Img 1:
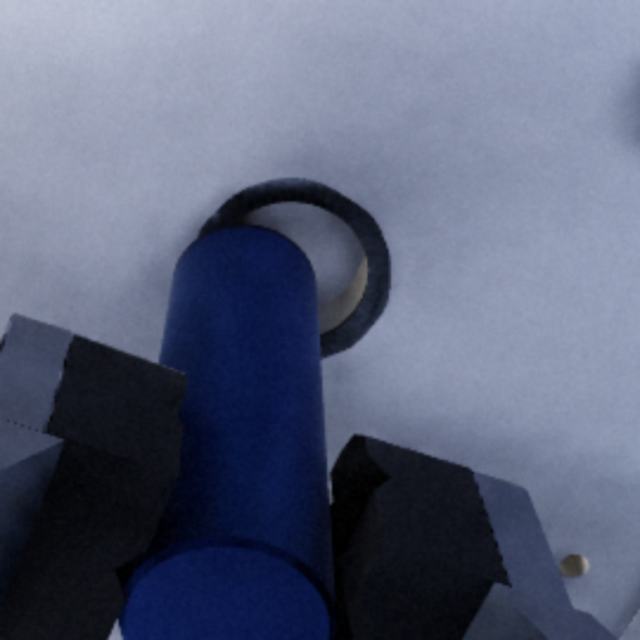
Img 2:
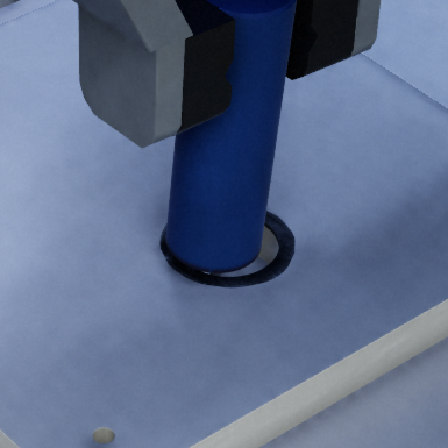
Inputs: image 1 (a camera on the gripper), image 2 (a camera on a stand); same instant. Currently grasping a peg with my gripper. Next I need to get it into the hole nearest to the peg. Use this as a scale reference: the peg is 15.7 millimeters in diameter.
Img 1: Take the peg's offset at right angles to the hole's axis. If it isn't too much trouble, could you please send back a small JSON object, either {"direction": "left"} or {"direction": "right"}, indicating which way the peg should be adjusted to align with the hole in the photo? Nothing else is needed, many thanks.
{"direction": "right"}
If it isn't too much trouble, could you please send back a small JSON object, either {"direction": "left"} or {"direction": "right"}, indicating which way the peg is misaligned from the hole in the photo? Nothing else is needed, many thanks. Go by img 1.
{"direction": "left"}
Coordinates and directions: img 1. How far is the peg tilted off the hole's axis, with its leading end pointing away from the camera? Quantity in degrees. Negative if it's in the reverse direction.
-4
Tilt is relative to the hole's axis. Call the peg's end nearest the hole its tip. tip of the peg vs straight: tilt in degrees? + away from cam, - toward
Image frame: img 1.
-4°
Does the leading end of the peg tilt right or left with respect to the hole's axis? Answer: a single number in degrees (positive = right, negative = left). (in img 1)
-1
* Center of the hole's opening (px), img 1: x=290, y=274
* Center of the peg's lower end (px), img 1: x=244, y=286
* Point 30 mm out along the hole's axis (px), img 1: x=291, y=416
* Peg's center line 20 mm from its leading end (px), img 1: x=238, y=392
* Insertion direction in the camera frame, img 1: [0.05, -0.36, 0.93]
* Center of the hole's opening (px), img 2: x=227, y=243
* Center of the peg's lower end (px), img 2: x=213, y=243
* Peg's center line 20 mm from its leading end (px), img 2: x=225, y=145
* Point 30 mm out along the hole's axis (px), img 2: x=232, y=92
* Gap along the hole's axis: 4 mm
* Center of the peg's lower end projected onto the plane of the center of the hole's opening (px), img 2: x=212, y=260
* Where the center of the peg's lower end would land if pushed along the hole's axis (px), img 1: x=245, y=273
